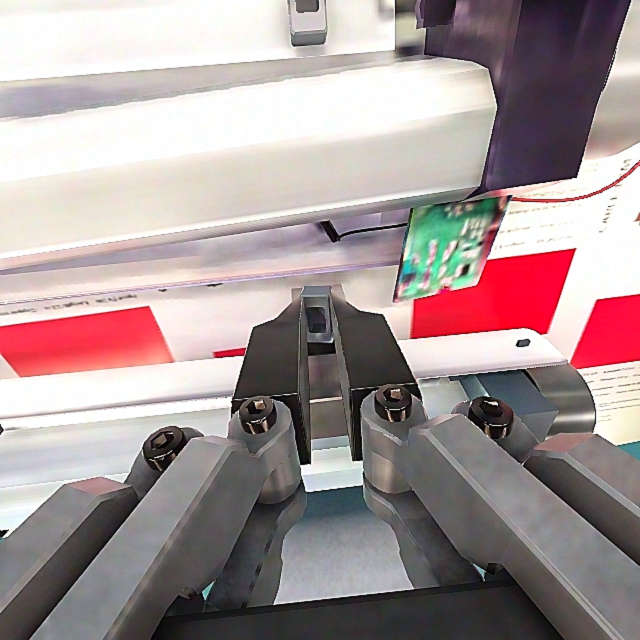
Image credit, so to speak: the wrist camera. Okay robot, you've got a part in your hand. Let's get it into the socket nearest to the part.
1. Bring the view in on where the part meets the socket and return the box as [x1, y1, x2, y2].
[260, 270, 380, 390]
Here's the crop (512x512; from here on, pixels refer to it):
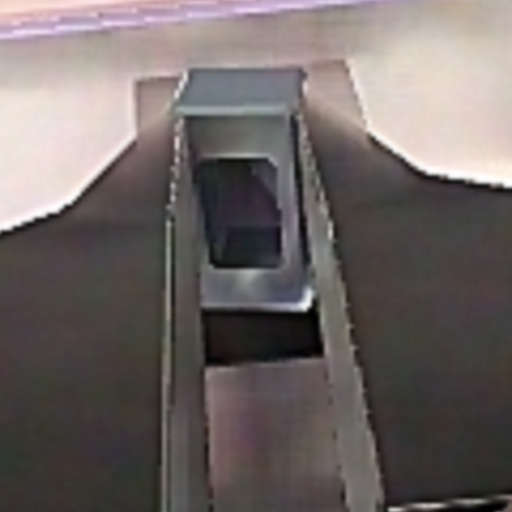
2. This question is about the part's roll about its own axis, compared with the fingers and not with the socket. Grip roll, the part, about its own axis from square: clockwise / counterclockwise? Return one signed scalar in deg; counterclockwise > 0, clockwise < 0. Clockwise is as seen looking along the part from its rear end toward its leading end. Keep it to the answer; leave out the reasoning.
-11
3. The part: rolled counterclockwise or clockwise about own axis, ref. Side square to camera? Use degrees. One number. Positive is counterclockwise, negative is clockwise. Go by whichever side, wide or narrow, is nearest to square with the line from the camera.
-12
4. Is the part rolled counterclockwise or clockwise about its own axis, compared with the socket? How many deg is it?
13 deg clockwise
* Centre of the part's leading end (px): (258, 287)
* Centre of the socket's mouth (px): (259, 324)
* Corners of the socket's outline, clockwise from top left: (188, 301), (321, 287), (335, 349), (192, 364)
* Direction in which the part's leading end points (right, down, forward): [0.09, 0.86, 0.51]
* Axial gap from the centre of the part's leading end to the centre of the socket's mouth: 0.39 cm
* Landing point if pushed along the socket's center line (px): (261, 323)
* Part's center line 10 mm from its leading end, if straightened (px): (250, 190)
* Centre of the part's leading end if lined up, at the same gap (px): (256, 289)
